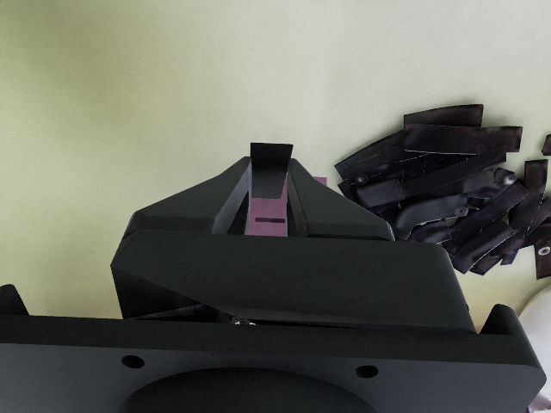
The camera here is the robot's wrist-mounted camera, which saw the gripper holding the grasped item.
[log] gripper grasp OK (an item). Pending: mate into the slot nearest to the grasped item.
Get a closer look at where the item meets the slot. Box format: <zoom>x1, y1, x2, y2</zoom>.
<zoom>180, 100, 320, 240</zoom>
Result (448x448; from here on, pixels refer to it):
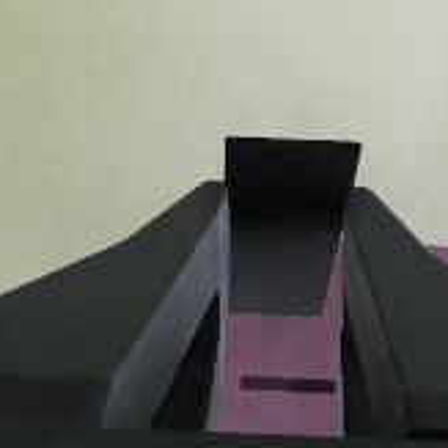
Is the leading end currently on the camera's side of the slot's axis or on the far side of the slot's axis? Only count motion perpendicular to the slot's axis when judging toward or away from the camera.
Camera's side
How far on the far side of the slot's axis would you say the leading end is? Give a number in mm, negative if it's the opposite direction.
-1.8
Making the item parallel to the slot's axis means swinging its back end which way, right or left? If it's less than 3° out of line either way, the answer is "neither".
neither
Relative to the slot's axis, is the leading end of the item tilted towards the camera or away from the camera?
Away
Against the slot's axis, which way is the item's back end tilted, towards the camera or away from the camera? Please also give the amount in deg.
Towards, 8°
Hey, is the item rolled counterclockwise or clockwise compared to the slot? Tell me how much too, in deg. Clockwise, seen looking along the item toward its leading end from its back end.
Counterclockwise, 1°
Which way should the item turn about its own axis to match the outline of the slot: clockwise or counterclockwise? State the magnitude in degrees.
Clockwise, 1°
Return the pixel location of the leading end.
[272, 311]
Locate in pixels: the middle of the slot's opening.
[287, 384]
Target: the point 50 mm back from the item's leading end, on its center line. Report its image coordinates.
[289, 173]
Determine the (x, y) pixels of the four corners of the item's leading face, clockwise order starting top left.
[221, 305], [323, 309], [323, 318], [221, 314]
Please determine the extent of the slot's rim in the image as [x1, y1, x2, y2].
[239, 375, 336, 393]
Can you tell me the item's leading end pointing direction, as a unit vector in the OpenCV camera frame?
[-0.06, 0.30, 0.95]
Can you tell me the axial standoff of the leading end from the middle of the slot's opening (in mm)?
30.2 mm
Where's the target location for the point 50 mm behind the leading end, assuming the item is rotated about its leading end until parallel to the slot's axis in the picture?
[288, 119]
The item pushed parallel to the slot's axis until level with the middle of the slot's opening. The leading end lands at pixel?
[265, 392]
